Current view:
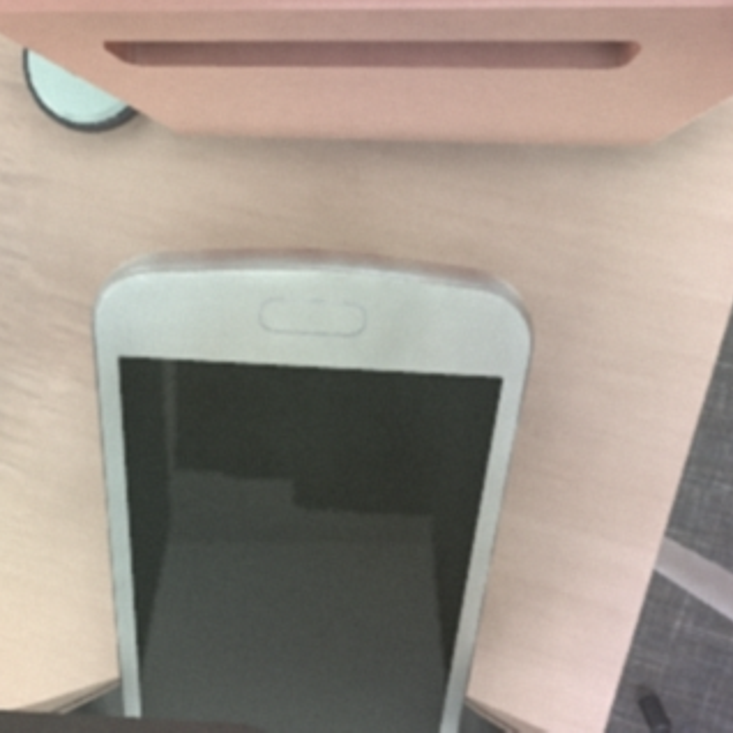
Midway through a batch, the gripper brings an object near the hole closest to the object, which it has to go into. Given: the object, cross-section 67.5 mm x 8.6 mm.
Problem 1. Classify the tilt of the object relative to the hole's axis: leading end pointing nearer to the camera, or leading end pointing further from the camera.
nearer
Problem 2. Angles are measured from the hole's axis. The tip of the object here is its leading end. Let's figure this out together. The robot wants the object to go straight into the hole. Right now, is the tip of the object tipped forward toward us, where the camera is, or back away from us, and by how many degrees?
Forward toward us, 19.2 degrees.
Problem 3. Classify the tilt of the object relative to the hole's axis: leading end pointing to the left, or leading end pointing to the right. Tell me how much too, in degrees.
0.2 deg right
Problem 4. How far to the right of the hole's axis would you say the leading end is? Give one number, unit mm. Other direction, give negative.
-3.9
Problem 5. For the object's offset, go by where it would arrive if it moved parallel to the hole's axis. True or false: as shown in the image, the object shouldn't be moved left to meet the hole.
True
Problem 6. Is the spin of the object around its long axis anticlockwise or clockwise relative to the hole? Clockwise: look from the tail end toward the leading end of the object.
clockwise
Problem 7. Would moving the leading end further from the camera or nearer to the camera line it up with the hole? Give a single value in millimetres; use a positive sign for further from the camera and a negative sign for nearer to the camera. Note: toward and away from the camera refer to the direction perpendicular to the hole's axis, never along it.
-6.0
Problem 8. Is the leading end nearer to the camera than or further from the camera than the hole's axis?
further
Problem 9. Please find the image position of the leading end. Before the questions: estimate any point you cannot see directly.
(316, 252)
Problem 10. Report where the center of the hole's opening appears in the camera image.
(356, 54)
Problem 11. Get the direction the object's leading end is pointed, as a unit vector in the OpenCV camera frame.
[0.04, -0.92, -0.40]
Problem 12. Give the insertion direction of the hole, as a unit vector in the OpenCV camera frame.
[0.06, -1.00, -0.07]
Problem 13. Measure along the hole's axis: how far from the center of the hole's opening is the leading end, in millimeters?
26.9 mm
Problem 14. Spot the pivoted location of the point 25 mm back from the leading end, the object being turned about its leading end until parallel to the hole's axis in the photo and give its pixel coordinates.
(306, 420)
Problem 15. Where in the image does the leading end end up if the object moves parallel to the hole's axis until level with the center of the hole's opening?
(327, 65)
